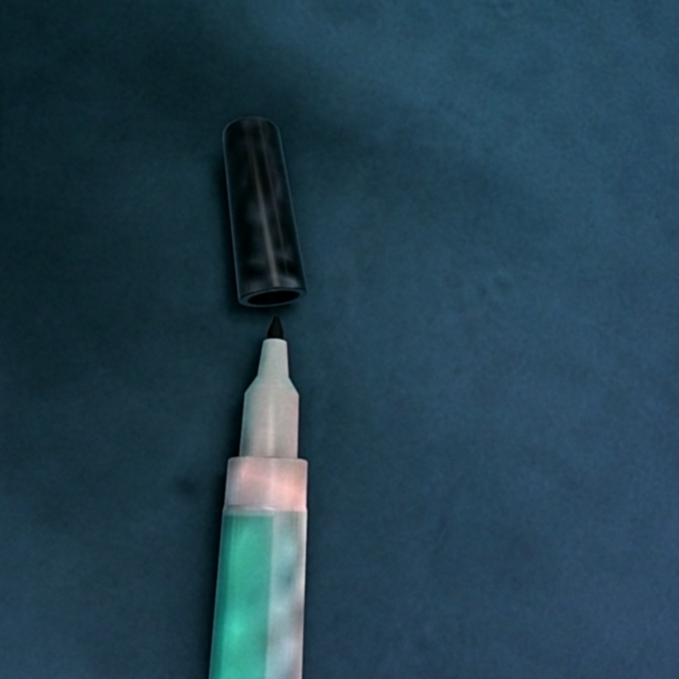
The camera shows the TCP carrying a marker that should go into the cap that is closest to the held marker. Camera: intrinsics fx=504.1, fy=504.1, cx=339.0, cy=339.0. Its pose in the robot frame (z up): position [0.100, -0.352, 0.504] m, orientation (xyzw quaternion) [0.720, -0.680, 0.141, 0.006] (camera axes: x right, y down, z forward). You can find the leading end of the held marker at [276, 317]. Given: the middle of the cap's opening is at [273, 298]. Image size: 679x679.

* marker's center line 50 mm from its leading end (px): [262, 553]
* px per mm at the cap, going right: 4.3
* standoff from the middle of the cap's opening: 0.53 cm
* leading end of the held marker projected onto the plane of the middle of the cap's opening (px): [273, 295]
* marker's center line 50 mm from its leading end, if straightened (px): [307, 543]
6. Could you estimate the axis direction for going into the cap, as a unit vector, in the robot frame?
[0.98, 0.19, 0.00]
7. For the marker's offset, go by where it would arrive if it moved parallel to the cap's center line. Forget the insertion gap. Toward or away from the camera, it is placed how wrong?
Too much toward the camera
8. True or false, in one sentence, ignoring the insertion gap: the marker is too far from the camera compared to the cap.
False, it is not too far from the camera.
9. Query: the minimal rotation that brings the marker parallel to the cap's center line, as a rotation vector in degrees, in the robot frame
[2, -8, 11]
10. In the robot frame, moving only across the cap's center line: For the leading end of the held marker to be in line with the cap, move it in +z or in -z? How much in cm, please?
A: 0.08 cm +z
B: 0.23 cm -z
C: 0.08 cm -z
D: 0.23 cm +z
B
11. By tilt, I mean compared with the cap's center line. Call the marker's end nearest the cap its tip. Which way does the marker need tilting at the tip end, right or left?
Left
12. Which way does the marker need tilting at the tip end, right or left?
Left
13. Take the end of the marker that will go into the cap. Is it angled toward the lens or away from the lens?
Away from the lens
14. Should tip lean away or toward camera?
toward
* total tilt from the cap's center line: 14.0°
